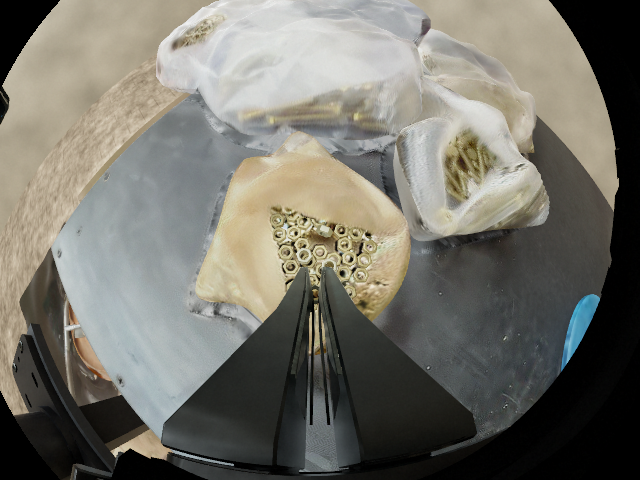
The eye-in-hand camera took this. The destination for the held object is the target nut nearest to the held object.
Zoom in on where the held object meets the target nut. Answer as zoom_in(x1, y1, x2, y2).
zoom_in(260, 240, 360, 340)
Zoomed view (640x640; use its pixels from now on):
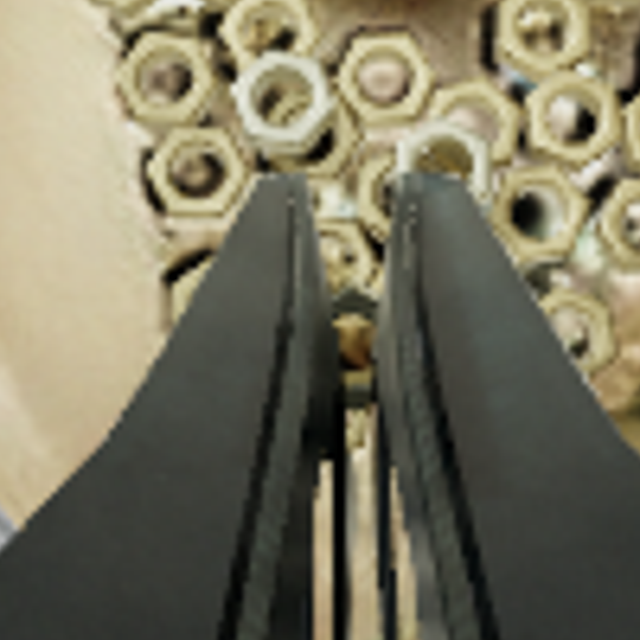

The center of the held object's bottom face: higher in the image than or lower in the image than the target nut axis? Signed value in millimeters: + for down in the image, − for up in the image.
8.4

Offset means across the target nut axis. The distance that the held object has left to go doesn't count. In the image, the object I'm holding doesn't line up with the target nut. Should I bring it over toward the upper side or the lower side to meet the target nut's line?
upper

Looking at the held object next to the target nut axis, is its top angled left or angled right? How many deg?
Unclear from this view: somewhere between 16° left and 17° right. A closer look or another angle would help.

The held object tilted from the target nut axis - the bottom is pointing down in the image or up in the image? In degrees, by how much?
Hard to tell from this view: probably between 30° up and 3° down. A closer look or another angle would help.

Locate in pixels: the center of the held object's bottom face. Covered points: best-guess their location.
(350, 338)

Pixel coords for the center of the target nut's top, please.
(327, 263)

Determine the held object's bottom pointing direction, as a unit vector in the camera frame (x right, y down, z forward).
[-0.02, -0.04, 1.00]

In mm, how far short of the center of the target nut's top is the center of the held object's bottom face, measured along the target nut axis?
Can't tell exactly when looking along the axis: probably 11 to 25 mm. A look from the side would help.

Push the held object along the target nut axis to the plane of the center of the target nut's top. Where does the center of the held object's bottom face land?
(345, 363)
